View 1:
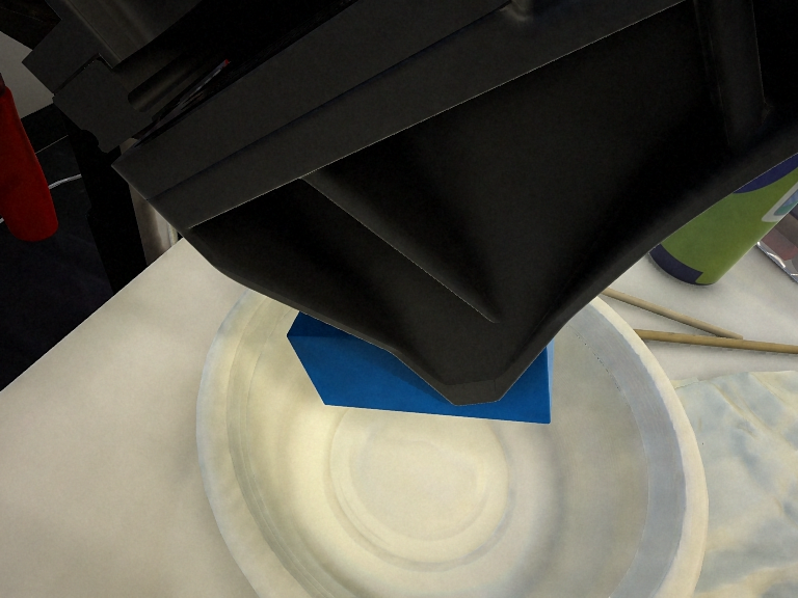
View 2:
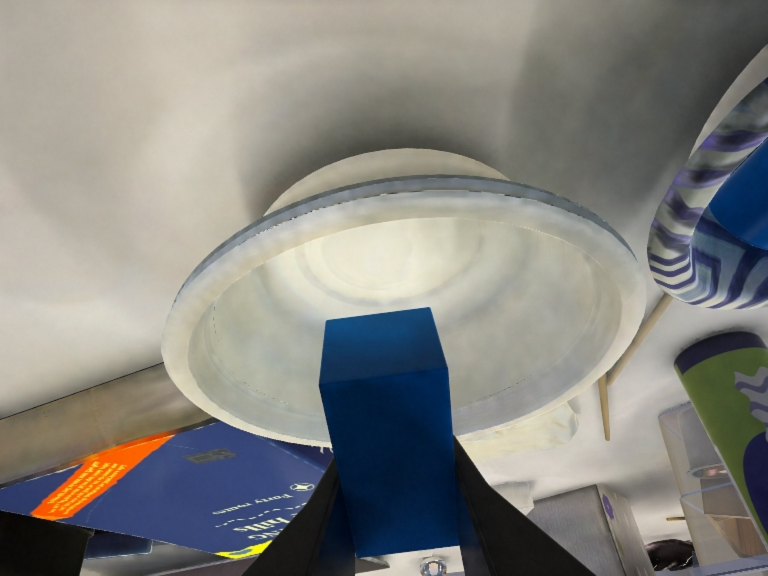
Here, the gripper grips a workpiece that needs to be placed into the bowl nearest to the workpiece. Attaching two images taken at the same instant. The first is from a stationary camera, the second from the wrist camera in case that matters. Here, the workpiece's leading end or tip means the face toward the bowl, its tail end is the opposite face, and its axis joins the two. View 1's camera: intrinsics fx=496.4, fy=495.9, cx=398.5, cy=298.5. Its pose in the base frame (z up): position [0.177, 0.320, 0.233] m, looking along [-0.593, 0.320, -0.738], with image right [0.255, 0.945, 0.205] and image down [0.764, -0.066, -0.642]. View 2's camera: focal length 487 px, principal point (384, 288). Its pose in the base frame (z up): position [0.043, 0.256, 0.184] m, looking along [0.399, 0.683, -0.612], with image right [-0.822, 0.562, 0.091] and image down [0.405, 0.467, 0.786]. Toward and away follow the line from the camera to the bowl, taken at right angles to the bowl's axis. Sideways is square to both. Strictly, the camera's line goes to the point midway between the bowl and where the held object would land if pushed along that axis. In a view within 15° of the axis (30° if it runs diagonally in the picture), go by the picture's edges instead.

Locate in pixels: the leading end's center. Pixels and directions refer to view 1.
(439, 370)

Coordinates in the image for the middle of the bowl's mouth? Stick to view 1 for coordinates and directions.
(465, 393)

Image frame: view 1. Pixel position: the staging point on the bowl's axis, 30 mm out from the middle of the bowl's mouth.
(499, 336)

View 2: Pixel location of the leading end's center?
(389, 399)

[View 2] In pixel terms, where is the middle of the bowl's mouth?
(406, 368)

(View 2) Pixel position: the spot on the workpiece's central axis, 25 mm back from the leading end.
(396, 462)

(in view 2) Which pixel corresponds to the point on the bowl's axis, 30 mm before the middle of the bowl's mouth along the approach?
(418, 456)

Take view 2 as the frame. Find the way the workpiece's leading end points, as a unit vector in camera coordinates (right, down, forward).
[-0.05, -0.44, 0.90]

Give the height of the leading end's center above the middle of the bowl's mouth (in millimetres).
15.8 mm

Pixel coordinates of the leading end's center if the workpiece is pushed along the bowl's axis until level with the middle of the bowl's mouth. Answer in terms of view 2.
(385, 353)

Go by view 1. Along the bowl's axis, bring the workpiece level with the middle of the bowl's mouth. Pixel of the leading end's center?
(425, 398)

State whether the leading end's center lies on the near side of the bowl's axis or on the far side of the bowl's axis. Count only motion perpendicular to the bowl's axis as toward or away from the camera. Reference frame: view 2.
Near side

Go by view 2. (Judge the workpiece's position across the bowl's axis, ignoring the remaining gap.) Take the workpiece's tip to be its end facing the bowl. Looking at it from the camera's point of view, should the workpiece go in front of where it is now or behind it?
behind

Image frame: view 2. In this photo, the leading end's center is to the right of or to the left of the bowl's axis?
Left

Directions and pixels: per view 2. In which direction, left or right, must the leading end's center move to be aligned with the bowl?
Right

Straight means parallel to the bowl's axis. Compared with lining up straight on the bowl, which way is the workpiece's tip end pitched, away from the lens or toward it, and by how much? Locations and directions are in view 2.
Away from the lens, 26°

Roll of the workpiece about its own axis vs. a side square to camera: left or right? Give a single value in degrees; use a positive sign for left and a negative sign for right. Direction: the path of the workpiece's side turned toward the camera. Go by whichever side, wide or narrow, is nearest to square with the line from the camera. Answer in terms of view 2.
2
